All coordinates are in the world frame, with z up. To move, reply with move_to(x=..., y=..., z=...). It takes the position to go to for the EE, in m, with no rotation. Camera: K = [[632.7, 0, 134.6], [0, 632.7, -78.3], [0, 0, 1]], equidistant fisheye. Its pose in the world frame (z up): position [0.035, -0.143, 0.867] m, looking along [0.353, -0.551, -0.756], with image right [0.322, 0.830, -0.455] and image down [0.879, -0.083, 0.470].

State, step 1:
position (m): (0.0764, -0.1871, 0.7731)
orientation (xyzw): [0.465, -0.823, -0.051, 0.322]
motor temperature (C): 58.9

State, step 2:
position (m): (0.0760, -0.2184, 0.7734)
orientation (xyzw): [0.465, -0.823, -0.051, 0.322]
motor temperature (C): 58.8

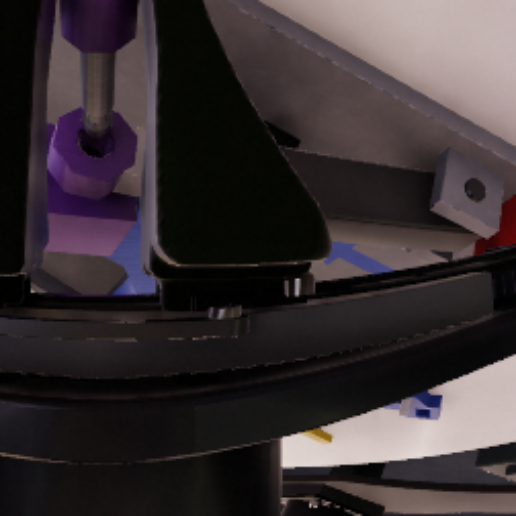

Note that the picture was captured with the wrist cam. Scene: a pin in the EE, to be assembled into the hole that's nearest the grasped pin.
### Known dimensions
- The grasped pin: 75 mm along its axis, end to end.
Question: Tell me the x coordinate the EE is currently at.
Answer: 0.0760
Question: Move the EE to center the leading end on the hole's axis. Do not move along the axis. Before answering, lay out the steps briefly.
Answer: Now at (0.0760, -0.2184, 0.7734)
Move by (0.0007, 0.0009, 0.0014)
x: 0.0760 + 0.0007 = 0.0767
y: -0.2184 + 0.0009 = -0.2175
z: 0.7734 + 0.0014 = 0.7748
=> move_to(x=0.0767, y=-0.2175, z=0.7748)
